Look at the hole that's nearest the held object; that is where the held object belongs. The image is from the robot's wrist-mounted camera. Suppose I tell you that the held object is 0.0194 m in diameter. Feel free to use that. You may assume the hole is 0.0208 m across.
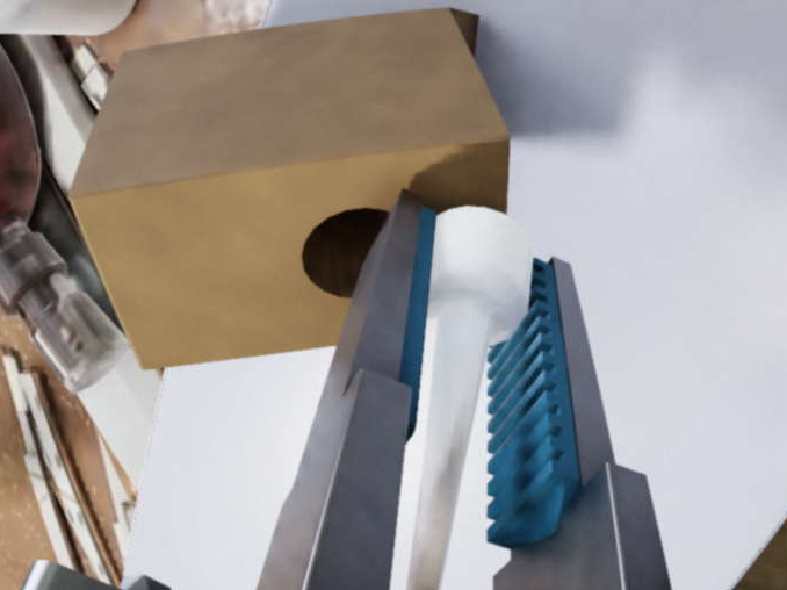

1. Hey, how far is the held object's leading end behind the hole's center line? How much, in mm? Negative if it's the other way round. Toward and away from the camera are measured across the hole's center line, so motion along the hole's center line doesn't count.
-2
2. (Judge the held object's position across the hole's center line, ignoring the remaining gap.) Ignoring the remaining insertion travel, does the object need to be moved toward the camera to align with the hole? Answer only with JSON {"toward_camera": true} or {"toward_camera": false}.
{"toward_camera": false}
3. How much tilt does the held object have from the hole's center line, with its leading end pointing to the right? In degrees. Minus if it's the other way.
17
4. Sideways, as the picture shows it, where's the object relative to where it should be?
Too far right
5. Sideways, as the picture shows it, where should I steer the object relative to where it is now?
Further left
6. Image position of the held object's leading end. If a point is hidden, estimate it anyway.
[475, 250]
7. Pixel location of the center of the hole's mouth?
[361, 255]
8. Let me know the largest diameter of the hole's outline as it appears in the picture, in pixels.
119 px
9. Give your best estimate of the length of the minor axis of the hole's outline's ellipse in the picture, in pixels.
89 px
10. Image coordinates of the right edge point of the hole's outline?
[420, 242]
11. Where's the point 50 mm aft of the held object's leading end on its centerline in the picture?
[434, 520]
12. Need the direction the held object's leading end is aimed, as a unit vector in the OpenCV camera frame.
[0.15, -0.70, 0.70]
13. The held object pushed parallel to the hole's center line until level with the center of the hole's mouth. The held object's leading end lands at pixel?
[466, 223]
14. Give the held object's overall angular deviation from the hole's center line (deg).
17°
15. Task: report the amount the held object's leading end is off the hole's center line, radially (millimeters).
19 mm
